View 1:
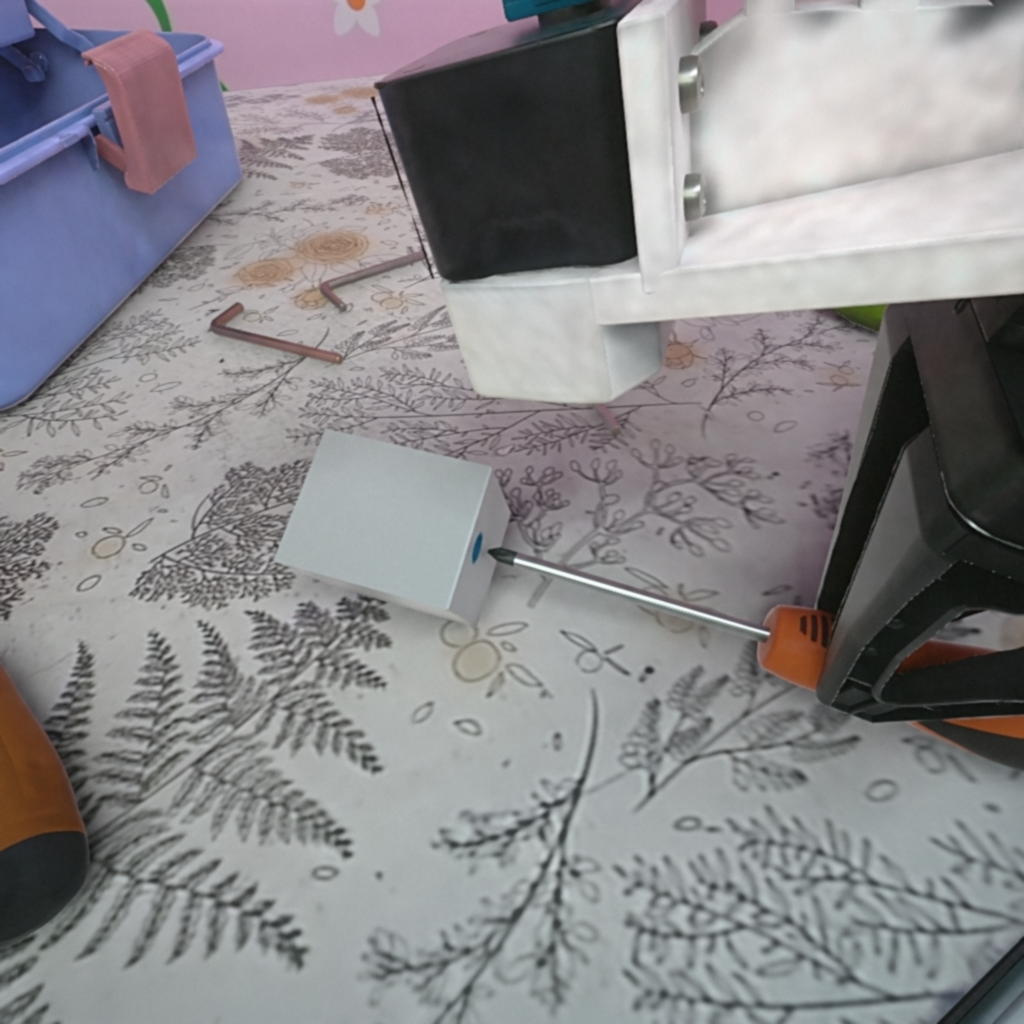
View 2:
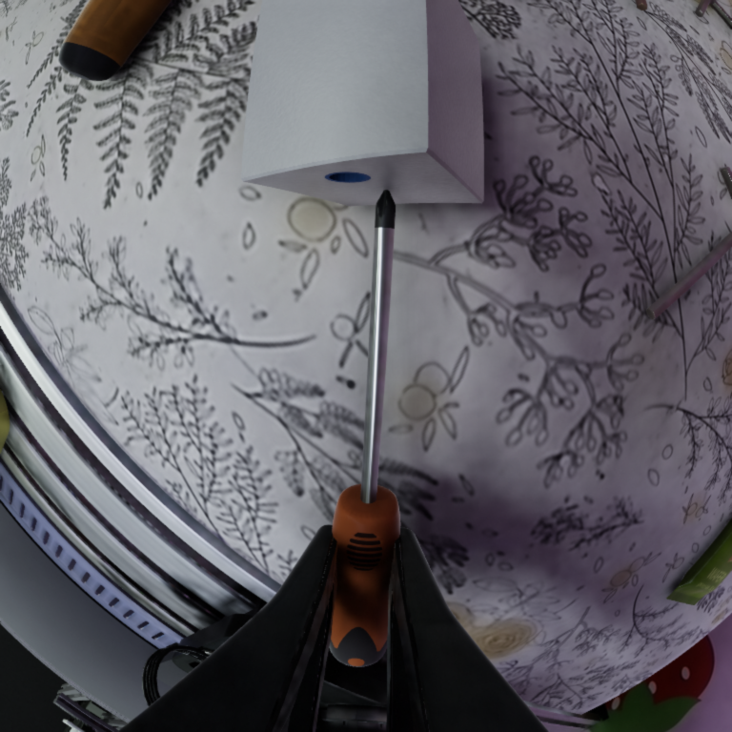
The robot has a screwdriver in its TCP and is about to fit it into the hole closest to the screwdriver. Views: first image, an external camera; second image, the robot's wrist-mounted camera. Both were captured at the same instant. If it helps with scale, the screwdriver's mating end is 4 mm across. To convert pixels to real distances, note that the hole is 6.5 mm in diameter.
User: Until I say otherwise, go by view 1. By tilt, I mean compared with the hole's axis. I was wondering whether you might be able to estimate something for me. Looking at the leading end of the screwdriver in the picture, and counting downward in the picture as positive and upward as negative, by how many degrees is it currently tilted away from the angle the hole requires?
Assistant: -2°

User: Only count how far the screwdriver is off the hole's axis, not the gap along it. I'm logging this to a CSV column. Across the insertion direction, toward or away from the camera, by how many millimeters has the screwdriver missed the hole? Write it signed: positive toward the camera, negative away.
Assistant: -11.4
